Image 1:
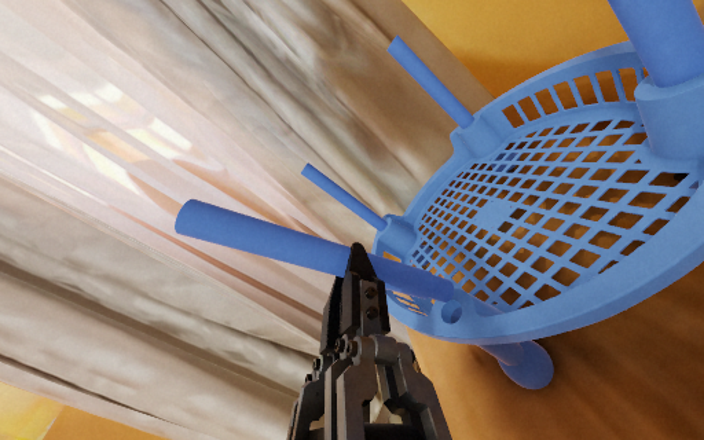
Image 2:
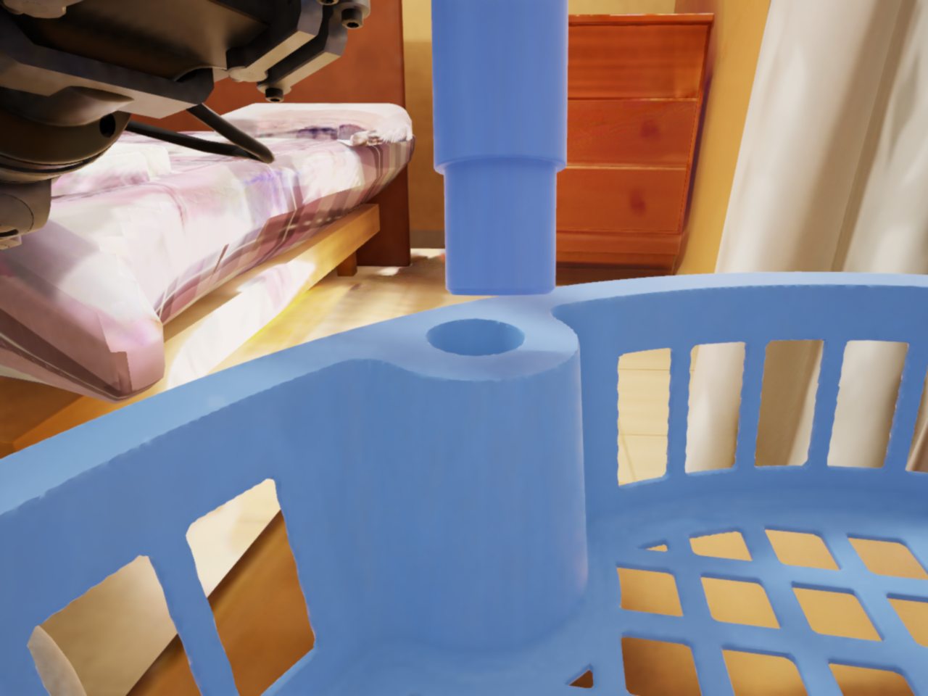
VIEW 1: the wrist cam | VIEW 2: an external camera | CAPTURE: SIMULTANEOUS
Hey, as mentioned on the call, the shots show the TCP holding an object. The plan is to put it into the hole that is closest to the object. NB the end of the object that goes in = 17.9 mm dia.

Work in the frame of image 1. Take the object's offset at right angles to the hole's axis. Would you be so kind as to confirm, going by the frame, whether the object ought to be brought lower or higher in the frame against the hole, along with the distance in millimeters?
Lower, 11.5 mm
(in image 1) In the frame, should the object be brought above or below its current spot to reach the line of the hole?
Below
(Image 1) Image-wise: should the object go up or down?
Down
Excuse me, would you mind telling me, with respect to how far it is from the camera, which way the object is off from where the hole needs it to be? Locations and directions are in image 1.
Too far from the camera
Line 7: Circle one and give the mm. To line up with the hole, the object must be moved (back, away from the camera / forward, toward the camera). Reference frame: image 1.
Forward, toward the camera, 2.9 mm
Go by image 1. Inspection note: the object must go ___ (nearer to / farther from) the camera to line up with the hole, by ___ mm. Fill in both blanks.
Nearer to, 2.9 mm
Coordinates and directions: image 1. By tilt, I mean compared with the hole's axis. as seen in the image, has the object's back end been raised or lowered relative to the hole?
it's been lowered.
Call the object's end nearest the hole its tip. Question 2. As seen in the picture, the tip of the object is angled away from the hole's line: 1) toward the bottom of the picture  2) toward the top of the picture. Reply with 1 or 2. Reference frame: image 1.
2
